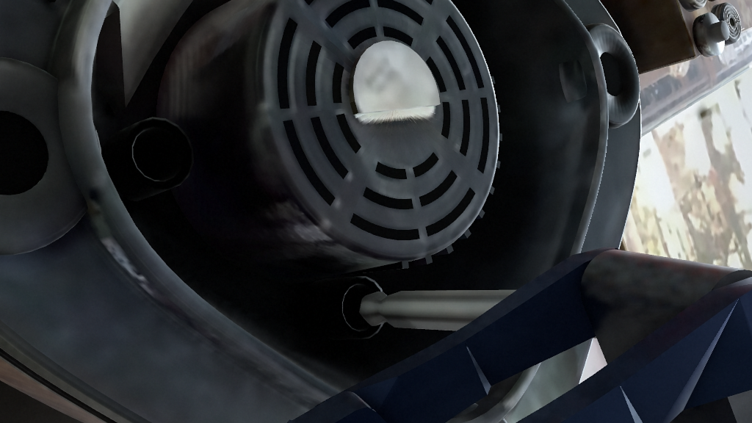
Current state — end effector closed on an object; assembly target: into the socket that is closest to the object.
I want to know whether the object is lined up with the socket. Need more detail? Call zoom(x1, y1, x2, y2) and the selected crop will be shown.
zoom(320, 220, 470, 370)
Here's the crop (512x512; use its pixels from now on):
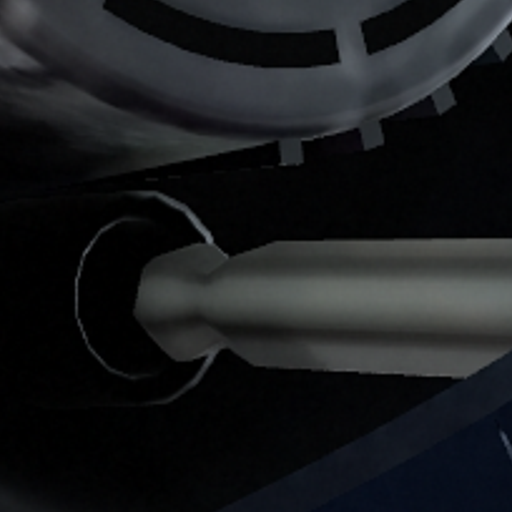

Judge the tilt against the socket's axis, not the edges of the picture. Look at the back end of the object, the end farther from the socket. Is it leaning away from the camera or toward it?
Toward it

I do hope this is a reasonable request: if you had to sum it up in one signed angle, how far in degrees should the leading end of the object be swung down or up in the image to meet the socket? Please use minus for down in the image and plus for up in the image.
-3°

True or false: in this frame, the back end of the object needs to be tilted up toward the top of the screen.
True

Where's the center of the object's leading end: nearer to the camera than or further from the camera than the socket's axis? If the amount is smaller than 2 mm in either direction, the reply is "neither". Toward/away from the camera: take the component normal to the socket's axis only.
neither

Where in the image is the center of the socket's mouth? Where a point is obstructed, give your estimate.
[144, 297]

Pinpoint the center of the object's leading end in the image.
[163, 300]

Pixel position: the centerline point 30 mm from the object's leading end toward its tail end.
[368, 306]

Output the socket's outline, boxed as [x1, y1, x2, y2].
[80, 215, 208, 379]

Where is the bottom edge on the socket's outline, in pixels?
[149, 381]

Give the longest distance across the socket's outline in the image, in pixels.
165 px

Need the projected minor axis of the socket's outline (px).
128 px

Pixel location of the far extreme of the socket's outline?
[208, 293]

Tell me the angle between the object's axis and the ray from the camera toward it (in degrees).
34°

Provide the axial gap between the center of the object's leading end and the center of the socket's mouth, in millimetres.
2.9 mm

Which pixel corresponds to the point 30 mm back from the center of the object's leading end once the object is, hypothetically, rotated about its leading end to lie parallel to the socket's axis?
[390, 288]

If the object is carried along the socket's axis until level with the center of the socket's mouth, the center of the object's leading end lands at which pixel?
[143, 301]
